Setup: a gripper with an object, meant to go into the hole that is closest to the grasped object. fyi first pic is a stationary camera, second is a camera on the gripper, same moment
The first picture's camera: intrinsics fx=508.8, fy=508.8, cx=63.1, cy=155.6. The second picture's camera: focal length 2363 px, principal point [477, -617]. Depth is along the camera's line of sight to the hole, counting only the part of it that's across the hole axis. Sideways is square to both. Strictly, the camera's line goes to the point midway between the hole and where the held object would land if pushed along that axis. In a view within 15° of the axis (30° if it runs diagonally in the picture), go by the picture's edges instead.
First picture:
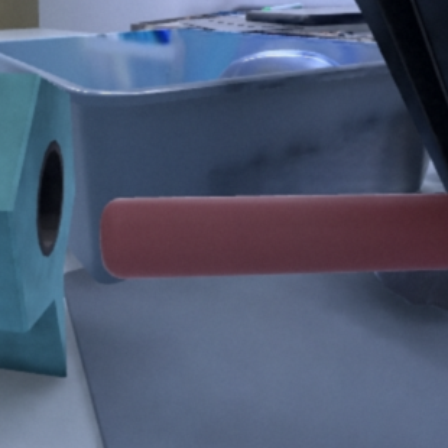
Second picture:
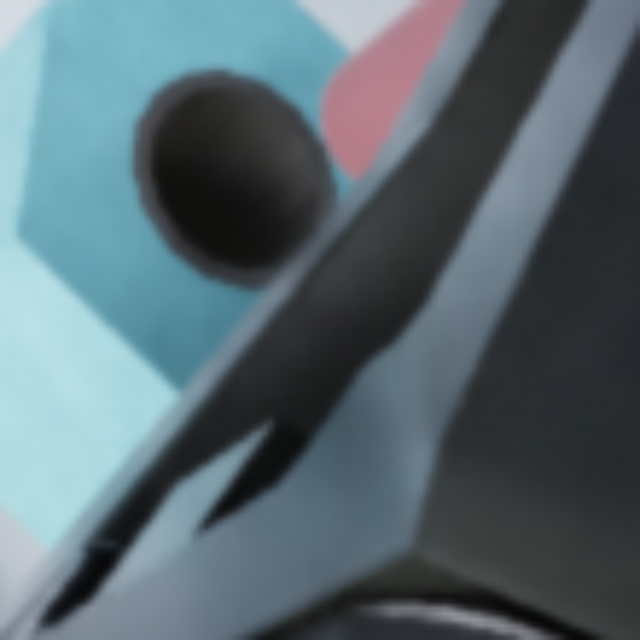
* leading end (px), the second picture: [372, 135]
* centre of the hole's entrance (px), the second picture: [236, 176]
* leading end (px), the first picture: [102, 238]
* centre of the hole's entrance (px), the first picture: [51, 198]
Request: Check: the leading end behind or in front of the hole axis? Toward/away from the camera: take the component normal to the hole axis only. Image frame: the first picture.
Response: in front
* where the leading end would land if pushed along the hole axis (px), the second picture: [317, 185]
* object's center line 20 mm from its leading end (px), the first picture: [243, 236]
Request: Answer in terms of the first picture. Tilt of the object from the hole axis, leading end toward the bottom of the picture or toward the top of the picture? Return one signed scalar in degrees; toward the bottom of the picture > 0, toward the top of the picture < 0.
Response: 5.6
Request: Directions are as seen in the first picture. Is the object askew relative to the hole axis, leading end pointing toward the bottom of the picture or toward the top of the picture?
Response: down
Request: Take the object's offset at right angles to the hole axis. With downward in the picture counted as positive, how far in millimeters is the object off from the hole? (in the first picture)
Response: +5.6 mm
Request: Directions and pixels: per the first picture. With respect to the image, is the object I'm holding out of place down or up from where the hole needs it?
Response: down
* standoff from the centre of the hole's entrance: 9.3 mm
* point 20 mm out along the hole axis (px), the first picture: [177, 206]
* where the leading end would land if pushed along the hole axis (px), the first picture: [41, 233]
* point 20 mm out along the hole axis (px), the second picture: [357, 61]
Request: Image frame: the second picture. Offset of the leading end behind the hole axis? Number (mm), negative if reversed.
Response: 5.7
